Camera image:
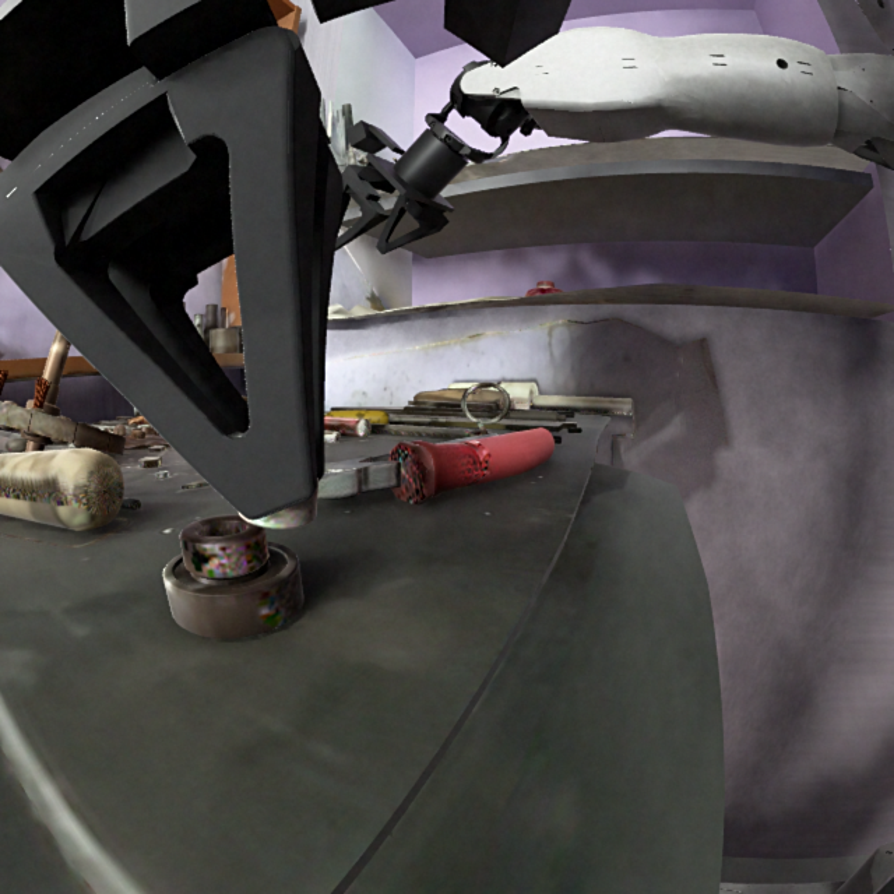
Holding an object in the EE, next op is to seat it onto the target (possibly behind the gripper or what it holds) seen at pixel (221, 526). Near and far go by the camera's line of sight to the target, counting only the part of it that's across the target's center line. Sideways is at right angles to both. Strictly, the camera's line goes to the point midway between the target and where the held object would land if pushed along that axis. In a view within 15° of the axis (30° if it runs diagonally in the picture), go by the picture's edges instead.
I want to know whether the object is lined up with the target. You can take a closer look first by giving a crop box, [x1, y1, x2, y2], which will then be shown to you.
[60, 350, 460, 750]
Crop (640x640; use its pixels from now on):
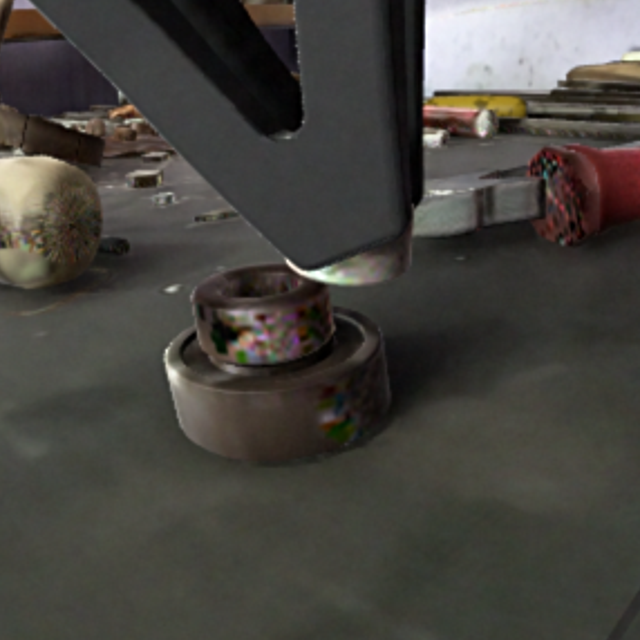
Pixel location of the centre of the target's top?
(259, 282)
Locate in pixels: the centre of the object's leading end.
(348, 265)
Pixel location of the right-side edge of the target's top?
(329, 275)
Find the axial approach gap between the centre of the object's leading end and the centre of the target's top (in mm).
2
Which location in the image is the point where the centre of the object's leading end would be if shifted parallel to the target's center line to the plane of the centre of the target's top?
(350, 284)
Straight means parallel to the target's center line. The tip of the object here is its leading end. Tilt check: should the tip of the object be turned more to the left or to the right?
right
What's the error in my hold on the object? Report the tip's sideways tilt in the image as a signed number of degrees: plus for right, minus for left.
-7.4°
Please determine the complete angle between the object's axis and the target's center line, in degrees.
8.0
